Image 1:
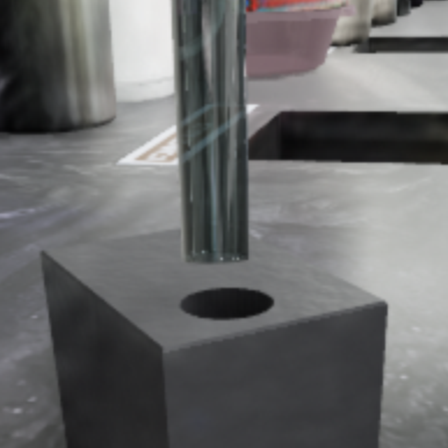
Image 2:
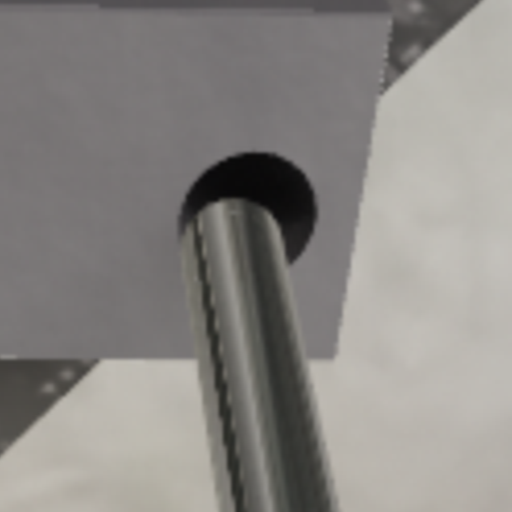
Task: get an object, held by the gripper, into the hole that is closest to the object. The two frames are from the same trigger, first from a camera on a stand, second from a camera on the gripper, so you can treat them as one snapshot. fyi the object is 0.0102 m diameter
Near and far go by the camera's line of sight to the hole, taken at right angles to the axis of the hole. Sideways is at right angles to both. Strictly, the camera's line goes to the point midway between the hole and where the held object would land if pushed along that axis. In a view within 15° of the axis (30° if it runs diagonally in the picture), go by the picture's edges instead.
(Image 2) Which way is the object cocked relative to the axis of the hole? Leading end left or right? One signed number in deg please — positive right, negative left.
4

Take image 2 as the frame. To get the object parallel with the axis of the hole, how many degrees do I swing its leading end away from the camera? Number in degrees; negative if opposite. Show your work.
Leading end at [231, 248]
50 mm back along its center line: [269, 459]
If it were straight, that would be at [329, 495]
The difference has a component of 54.2 px closer to the camera
At about 9.68 px/mm, that's 54.2 / 9.68 = 5.6 mm
Its back end leans asin(5.6 / 50) = 6° that way, so its leading end points farther from the camera
Final answer: -6
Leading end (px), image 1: [215, 258]
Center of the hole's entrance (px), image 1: [226, 303]
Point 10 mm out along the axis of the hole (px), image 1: [224, 236]
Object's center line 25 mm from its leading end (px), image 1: [210, 72]
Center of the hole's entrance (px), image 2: [247, 219]
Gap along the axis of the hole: 6.1 mm
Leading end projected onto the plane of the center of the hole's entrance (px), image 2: [220, 221]
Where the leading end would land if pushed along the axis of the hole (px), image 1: [217, 298]
